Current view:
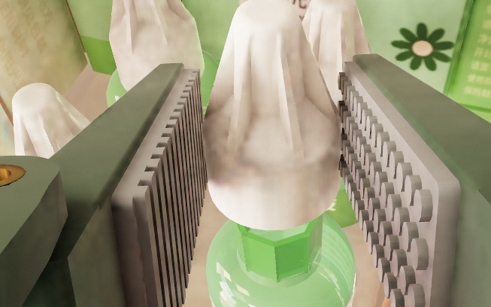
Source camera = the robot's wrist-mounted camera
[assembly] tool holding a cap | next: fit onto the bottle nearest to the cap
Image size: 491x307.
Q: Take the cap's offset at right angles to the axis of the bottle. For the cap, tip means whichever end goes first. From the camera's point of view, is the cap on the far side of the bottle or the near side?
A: The near side
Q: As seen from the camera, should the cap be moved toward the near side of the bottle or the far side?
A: far
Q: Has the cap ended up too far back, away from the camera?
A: No
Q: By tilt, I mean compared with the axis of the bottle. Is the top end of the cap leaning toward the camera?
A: No
